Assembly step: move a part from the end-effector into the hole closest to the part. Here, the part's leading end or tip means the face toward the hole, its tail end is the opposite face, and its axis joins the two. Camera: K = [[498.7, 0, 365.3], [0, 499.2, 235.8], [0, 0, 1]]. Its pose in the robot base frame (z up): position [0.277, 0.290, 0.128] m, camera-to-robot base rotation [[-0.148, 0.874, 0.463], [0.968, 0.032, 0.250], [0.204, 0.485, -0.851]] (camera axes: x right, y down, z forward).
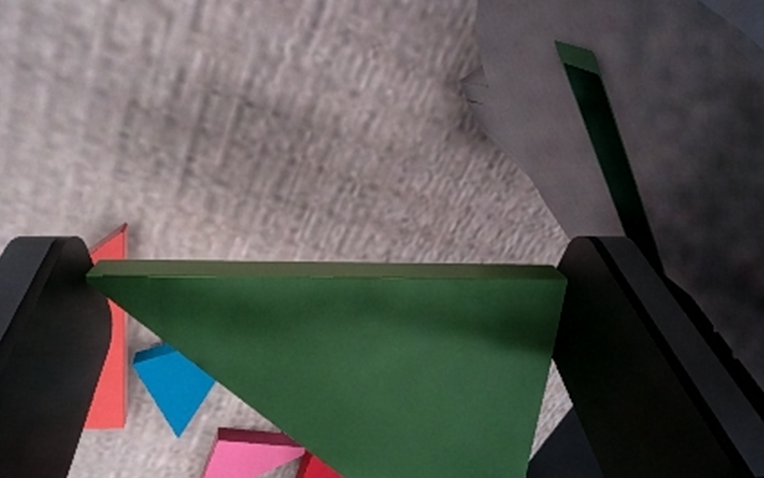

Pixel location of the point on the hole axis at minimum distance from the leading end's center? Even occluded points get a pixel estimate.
(560, 271)
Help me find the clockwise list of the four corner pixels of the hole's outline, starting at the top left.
(563, 62), (599, 74), (688, 347), (656, 319)
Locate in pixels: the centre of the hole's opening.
(634, 225)
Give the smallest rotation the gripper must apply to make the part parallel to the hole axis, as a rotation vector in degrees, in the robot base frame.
[2, 1, -8]
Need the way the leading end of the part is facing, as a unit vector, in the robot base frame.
[-0.75, 0.67, -0.04]
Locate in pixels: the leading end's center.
(561, 272)
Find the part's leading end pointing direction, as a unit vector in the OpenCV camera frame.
[0.75, -0.65, -0.15]
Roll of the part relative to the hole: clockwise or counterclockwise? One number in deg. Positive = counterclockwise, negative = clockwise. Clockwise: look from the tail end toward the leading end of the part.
+10
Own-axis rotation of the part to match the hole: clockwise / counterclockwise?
clockwise
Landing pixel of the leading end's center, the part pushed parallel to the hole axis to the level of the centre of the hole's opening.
(634, 226)
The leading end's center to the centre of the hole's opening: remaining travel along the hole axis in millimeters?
13.4 mm
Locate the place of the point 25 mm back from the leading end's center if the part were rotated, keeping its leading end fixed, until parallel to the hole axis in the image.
(431, 352)
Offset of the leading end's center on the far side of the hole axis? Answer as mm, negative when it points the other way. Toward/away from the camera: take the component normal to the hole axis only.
+0.4
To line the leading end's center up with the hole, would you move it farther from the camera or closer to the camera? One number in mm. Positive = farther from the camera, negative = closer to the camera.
-0.4
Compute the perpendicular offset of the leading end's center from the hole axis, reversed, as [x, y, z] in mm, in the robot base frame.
[-0.3, -0.2, 0.1]
